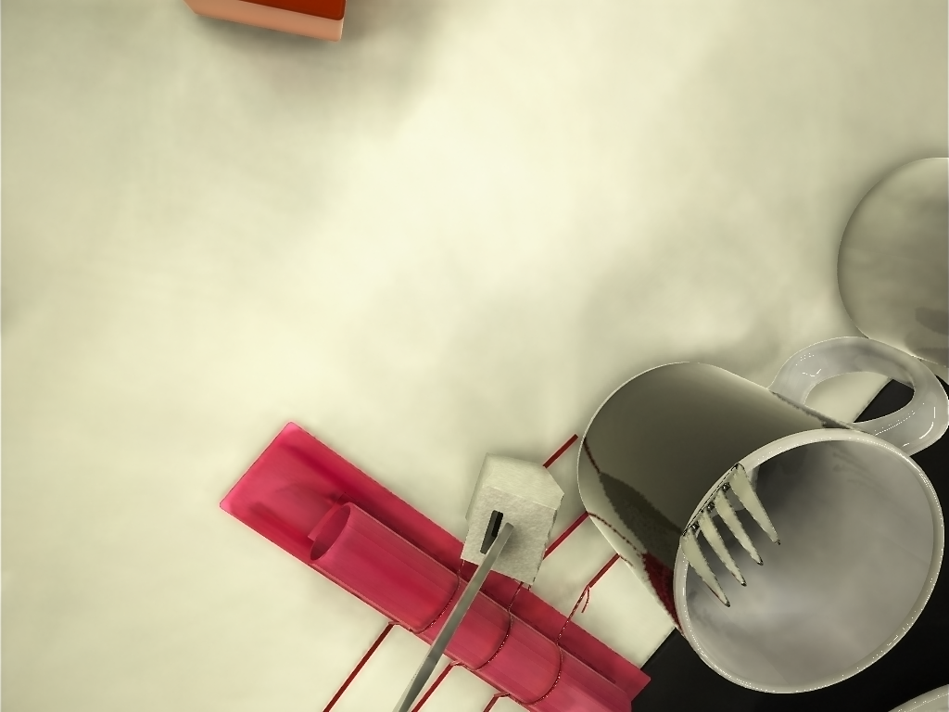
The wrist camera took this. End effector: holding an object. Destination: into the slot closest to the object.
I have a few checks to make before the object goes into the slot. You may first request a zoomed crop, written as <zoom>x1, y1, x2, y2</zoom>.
<zoom>420, 470, 550, 600</zoom>
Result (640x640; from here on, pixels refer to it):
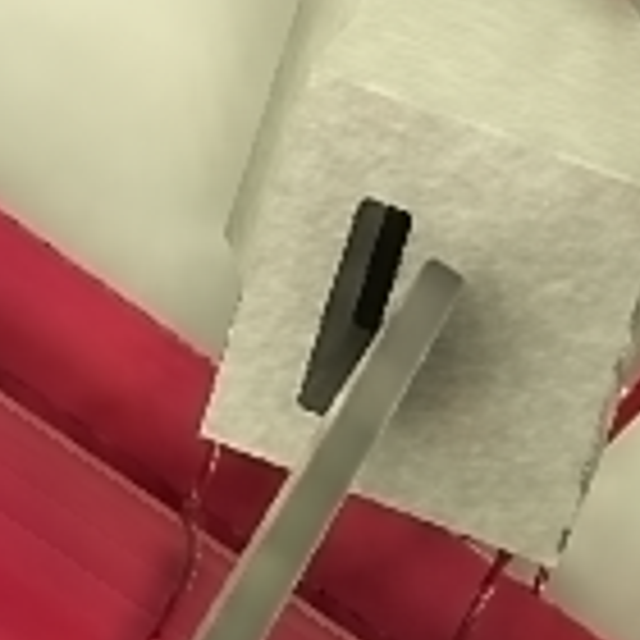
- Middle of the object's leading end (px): (401, 338)
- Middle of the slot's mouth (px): (354, 310)
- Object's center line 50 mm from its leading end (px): (263, 575)
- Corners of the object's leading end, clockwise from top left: (429, 254), (467, 280), (374, 422), (336, 396)
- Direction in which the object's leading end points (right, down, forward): [0.20, -0.06, 0.98]

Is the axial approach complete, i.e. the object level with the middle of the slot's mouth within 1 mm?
Yes
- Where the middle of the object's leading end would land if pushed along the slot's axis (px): (402, 336)

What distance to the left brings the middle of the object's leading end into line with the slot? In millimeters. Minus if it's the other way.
3.5

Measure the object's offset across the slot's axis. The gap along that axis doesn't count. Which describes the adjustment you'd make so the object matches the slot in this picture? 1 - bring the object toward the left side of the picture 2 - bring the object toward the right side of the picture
1

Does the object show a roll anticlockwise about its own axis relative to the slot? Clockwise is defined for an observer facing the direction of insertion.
No

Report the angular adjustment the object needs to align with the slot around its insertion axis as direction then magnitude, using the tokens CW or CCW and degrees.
CCW 15

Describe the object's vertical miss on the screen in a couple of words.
Too far down
